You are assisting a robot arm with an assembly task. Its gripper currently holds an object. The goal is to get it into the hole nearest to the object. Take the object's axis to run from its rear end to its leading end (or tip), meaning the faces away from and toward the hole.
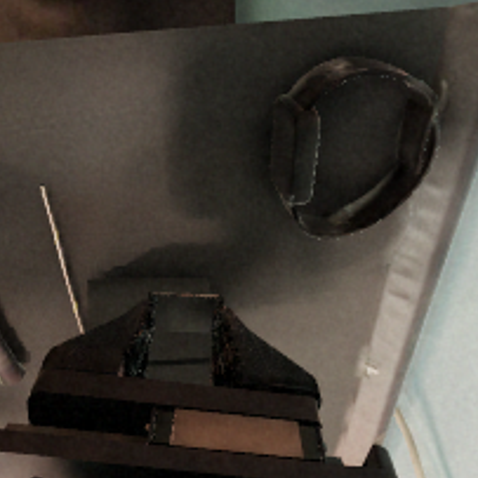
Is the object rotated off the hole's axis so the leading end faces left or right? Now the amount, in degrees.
0°
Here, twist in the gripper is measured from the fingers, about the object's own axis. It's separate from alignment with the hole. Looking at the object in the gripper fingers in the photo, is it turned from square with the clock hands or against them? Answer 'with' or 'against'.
against
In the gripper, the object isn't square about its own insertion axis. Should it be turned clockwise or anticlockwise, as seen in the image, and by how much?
clockwise, 7°
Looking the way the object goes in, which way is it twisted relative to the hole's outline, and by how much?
Clockwise, 5°
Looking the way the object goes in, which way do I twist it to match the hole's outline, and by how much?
Counterclockwise, 5°
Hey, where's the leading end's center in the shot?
x=183, y=331
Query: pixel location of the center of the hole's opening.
x=179, y=362
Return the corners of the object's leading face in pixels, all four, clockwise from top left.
x=147, y=329, x=217, y=331, x=217, y=333, x=147, y=331
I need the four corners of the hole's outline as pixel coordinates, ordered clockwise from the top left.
x=143, y=360, x=214, y=357, x=215, y=363, x=144, y=366
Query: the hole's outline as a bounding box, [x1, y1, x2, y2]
[143, 357, 215, 366]
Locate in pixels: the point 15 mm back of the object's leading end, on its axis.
x=186, y=303
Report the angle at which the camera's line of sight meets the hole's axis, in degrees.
44
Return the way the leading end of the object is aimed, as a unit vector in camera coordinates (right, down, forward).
[-0.11, 0.78, 0.62]
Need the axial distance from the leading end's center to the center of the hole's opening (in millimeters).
18.8
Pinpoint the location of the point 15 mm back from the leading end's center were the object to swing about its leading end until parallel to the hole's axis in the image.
x=186, y=304
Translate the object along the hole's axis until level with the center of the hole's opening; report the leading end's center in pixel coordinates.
x=179, y=362
